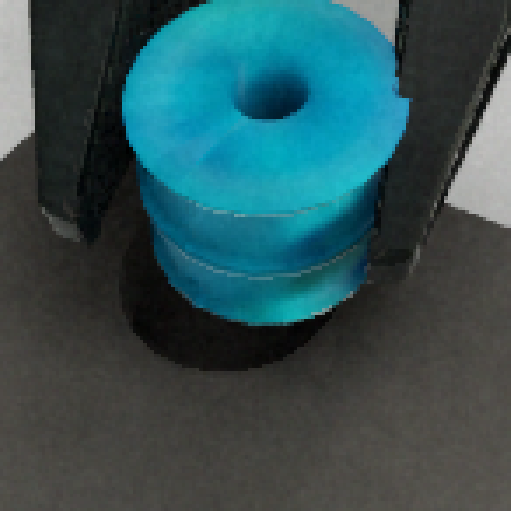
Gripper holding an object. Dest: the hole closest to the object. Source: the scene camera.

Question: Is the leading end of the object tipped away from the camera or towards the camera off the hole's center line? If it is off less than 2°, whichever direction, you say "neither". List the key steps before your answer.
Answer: If it were straight, the object would be seen about 40° from end-on
It's seen about 32° from end-on
Its upper end leans 40 - 32 = 8° towards the camera, so its leading end points away from the camera
Answer: away
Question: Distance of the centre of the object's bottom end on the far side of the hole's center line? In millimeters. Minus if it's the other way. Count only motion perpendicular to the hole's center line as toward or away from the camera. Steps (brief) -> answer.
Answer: Leading end at (273, 209), hole at (235, 266)
Gap along the axis ≈ 10.9 mm
Pushed straight in, it lands at (272, 285)
Its miss has a component of 21.6 px towards the camera
Scale that way ≈ 8.97 px/mm
Offset = 21.6 / 8.97 = 2.4 mm
Answer: -2.4
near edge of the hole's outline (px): (233, 371)
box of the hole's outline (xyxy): [118, 181, 346, 372]
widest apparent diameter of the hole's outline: 230 px
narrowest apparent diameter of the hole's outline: 188 px
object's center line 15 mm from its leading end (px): (270, 99)
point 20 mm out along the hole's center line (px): (230, 114)
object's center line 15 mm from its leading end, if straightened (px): (275, 78)
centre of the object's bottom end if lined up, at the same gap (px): (233, 189)
